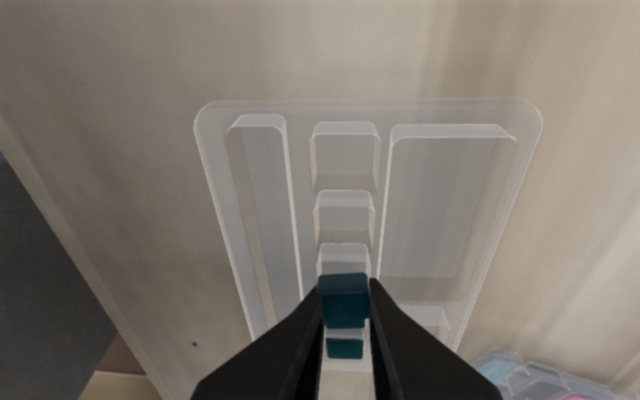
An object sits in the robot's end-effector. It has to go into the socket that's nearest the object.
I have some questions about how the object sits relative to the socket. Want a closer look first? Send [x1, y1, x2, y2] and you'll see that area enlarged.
[290, 230, 400, 340]
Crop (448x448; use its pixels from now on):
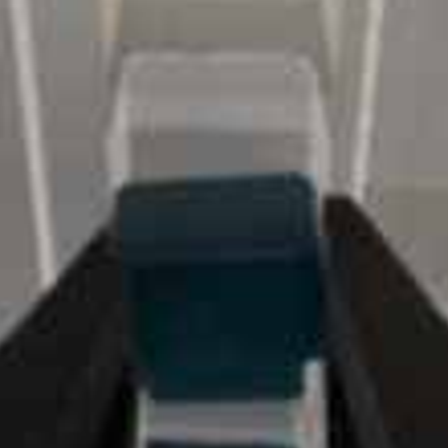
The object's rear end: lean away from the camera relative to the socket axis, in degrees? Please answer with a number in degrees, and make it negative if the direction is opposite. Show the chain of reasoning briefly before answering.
If it were straight, the object would be seen about 51° from end-on
It's seen about 53° from end-on
Its rear end leans 53 - 51 = 2° further from the camera, so its leading end points nearer to the camera
So: 2
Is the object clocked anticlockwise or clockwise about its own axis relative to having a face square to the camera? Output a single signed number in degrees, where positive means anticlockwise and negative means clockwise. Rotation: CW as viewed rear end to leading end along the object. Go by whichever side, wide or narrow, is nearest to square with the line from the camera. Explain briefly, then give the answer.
Across its leading end, its midline runs from [126, 235] to [321, 225]
Square to the camera, that would run from [125, 228] to [321, 232]
So it's rolled about 6° anticlockwise
So: 6
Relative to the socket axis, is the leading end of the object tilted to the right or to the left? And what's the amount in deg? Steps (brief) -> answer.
Leading end at [222, 230]
10 mm back along its center line: [222, 315]
If it were straight, that would be at [222, 312]
The difference has a component of 0.2 px to the right
At about 10.3 px/mm, that's 0.2 / 10.3 = 0.0 mm
Its rear end leans asin(0.0 / 10) = 0° that way
So: 0 degrees
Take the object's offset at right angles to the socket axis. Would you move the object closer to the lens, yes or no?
Yes
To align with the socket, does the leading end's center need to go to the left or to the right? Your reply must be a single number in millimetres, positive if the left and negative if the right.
0.5
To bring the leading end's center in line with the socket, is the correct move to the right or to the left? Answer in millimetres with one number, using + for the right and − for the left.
-0.5
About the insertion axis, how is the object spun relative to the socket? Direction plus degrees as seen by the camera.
CCW 7°
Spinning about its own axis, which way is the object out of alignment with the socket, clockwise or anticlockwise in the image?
It's out anticlockwise.
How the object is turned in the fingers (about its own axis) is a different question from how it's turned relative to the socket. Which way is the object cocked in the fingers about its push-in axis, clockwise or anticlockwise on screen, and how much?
anticlockwise, 5°
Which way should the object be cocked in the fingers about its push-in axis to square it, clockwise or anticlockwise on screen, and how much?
clockwise, 5°
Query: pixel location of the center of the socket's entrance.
[217, 208]
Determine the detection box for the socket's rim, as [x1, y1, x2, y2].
[105, 127, 334, 282]
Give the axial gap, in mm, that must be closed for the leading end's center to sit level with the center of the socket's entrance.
1.2 mm
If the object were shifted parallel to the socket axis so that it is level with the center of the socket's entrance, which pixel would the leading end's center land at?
[222, 221]
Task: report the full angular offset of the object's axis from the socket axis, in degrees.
2 degrees
